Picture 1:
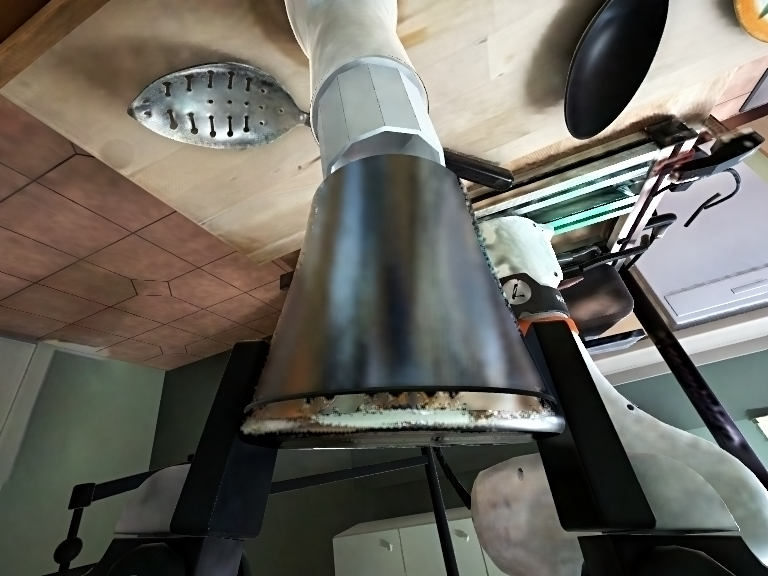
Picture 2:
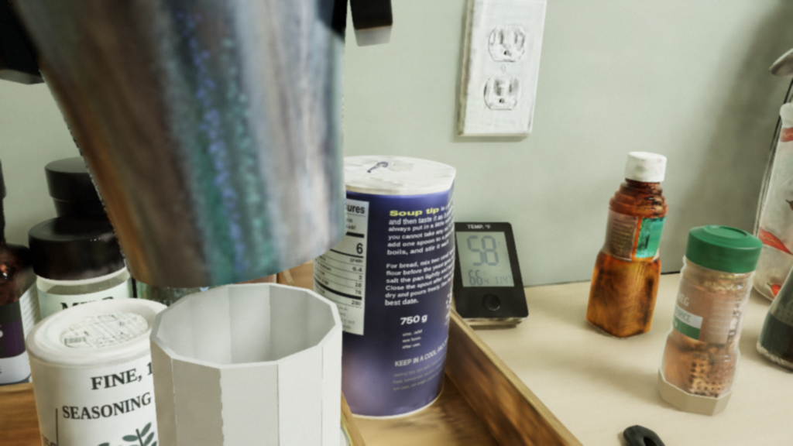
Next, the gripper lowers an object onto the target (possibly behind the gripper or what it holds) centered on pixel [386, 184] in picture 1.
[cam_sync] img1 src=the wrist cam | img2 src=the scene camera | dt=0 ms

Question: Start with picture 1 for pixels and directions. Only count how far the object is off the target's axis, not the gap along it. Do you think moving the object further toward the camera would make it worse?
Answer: Yes
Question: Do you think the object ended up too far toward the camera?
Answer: Yes
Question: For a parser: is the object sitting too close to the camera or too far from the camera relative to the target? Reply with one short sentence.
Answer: It is too close to the camera.
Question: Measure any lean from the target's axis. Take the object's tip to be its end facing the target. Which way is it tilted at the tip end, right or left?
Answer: right
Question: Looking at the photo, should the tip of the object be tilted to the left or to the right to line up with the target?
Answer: To the left.
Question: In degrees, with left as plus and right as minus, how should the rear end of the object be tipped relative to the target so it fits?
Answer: -9°
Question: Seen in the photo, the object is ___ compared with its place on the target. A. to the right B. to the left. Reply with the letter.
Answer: B
